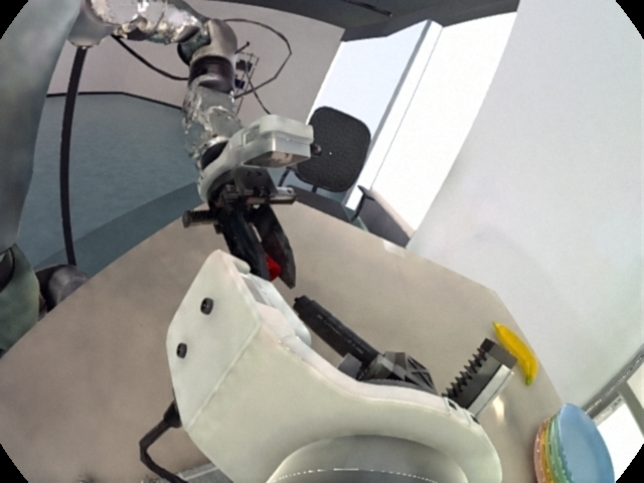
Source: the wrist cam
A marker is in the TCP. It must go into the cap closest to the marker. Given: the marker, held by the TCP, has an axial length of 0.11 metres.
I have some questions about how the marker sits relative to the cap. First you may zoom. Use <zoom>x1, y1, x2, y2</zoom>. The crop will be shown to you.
<zoom>240, 210, 380, 350</zoom>
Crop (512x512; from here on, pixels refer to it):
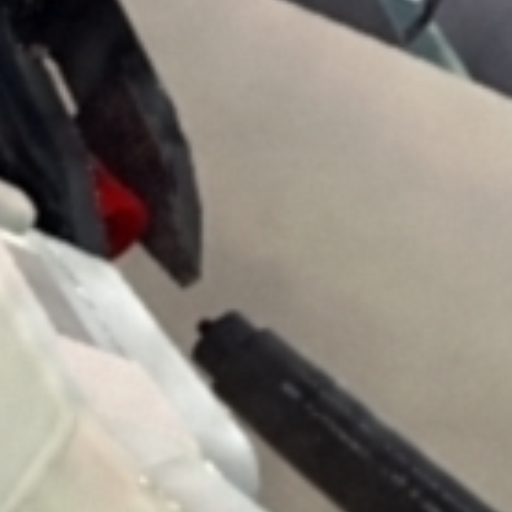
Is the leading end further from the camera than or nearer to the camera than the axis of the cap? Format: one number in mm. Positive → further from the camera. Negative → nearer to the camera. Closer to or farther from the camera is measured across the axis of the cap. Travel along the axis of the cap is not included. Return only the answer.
-0.8
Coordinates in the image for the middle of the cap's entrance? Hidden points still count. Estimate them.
(113, 235)
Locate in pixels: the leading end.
(199, 321)
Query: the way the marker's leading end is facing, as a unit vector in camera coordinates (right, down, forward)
[-0.72, -0.52, 0.46]
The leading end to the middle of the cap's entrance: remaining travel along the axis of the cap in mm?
29.2 mm
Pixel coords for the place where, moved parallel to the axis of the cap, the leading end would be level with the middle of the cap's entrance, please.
(115, 230)
